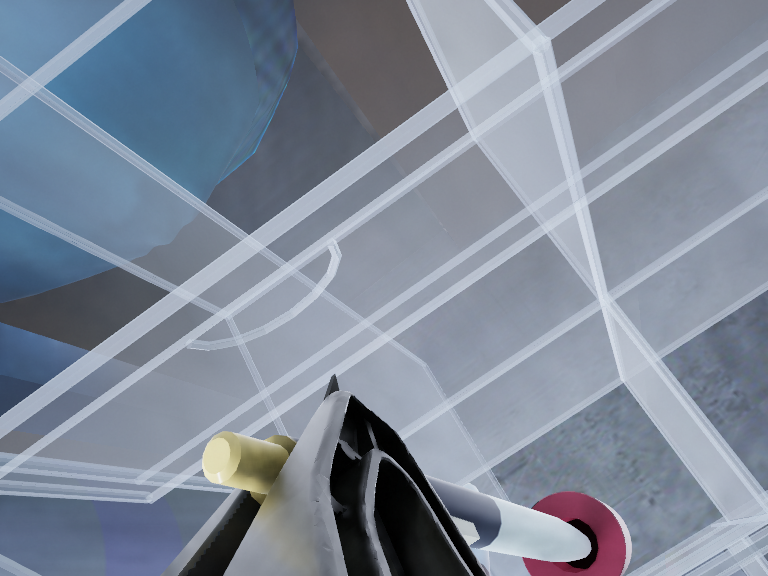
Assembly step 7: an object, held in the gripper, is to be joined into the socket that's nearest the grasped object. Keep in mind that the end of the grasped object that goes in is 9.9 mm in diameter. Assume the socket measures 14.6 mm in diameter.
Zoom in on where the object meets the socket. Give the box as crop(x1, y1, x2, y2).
crop(510, 426, 660, 576)
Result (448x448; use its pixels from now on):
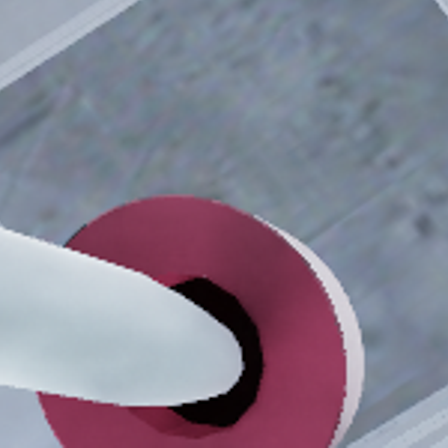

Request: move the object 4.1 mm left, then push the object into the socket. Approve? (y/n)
No. Tilt the object's tail end 11 degrees right and 5 degrees down in the image, pivoting on its leading end. Then make that move, and guide it straight in.
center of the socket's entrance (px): (183, 354)
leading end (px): (229, 364)
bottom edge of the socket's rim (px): (189, 438)
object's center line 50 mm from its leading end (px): (28, 312)
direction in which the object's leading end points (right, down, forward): [0.52, 0.36, 0.78]
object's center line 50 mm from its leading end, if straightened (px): (163, 376)
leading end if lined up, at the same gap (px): (182, 354)
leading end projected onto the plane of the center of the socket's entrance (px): (229, 363)
